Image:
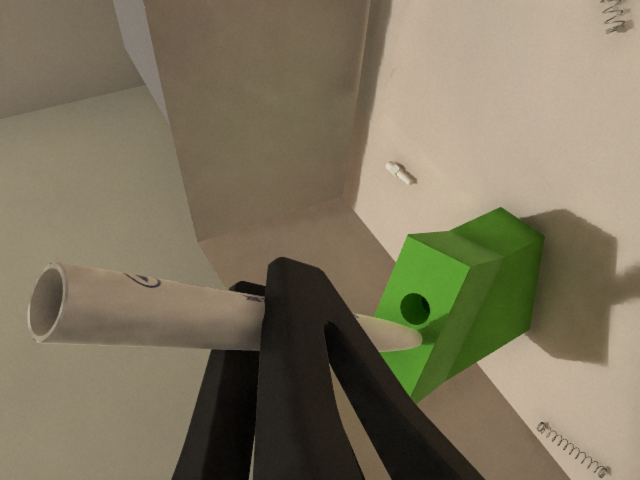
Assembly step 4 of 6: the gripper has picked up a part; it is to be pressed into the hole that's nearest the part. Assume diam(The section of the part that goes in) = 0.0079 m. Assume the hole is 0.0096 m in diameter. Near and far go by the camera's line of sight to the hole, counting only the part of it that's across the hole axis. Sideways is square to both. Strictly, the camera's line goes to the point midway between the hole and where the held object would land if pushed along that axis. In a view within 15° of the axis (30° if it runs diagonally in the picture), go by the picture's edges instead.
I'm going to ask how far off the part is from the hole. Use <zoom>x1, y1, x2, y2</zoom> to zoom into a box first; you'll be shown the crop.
<zoom>350, 270, 500, 420</zoom>
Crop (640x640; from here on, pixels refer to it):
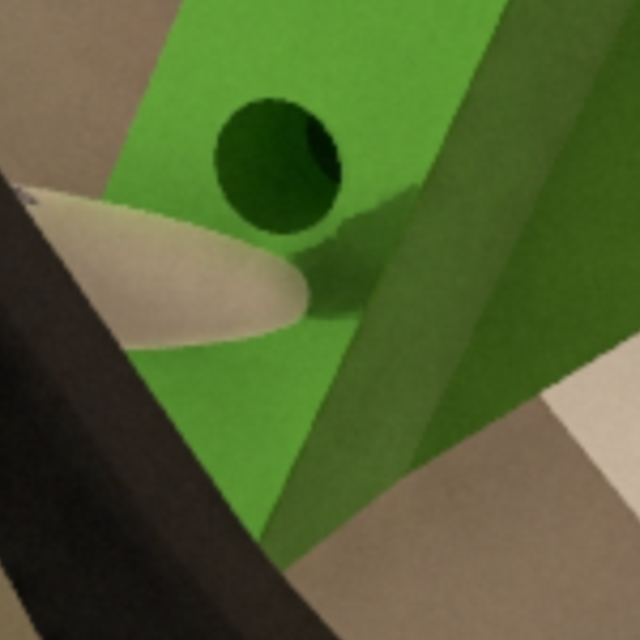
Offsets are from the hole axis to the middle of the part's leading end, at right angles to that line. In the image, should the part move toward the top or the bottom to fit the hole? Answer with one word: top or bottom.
top
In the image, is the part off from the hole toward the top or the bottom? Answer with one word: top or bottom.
bottom
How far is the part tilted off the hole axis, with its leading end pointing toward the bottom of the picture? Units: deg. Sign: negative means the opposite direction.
14
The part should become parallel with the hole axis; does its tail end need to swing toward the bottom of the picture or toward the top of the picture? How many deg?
Down, 14°
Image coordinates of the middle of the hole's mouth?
(276, 166)
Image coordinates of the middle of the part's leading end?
(281, 294)
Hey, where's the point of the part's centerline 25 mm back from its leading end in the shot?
(98, 276)
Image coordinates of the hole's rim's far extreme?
(221, 192)
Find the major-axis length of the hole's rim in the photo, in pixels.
139 px
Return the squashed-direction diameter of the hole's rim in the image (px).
122 px
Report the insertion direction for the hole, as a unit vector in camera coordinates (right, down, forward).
[0.58, -0.05, 0.81]
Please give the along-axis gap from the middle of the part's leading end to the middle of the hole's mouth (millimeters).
1.5 mm
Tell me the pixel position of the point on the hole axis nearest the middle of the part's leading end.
(267, 170)
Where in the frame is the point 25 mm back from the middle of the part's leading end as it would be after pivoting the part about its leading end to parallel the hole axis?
(107, 384)
